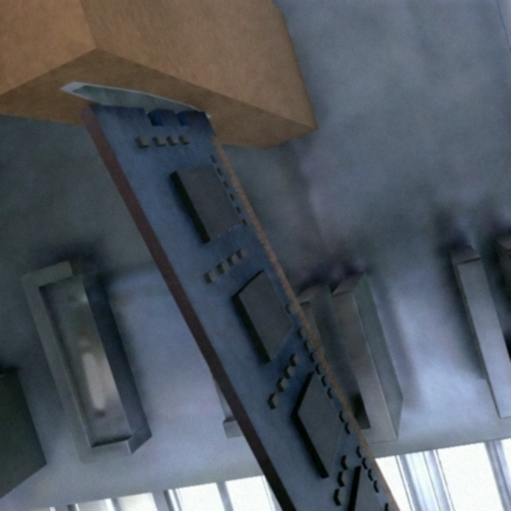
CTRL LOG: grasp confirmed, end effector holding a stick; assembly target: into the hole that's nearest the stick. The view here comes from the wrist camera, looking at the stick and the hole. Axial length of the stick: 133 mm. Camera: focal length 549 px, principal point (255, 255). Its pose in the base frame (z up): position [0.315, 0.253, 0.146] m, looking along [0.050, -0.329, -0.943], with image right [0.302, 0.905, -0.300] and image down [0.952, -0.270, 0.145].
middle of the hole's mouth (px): (153, 105)
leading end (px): (154, 111)
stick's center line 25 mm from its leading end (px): (248, 299)
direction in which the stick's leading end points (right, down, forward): [-0.44, -0.89, -0.08]
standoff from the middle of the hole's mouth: 2 mm
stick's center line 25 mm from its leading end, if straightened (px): (219, 312)
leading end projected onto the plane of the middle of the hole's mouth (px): (150, 97)
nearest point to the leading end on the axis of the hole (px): (157, 118)
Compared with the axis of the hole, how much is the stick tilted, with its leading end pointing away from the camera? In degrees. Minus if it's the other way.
-1.2
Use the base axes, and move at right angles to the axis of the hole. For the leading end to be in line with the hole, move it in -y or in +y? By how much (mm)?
-y, 2 mm
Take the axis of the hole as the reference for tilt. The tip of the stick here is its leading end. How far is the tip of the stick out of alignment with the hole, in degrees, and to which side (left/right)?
8.8 degrees, left
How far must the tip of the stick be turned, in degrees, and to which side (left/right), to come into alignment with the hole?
8.8 degrees, right
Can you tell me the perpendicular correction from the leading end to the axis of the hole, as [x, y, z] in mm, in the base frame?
[0.0, -1.5, -3.5]
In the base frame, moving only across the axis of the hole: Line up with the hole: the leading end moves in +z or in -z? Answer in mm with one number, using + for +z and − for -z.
-4
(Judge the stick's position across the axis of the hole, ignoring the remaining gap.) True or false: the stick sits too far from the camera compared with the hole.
False
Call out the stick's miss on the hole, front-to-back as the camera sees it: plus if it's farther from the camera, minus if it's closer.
-4 mm
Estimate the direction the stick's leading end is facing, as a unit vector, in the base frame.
[-0.99, -0.13, 0.08]
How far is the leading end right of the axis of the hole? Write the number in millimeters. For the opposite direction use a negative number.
0
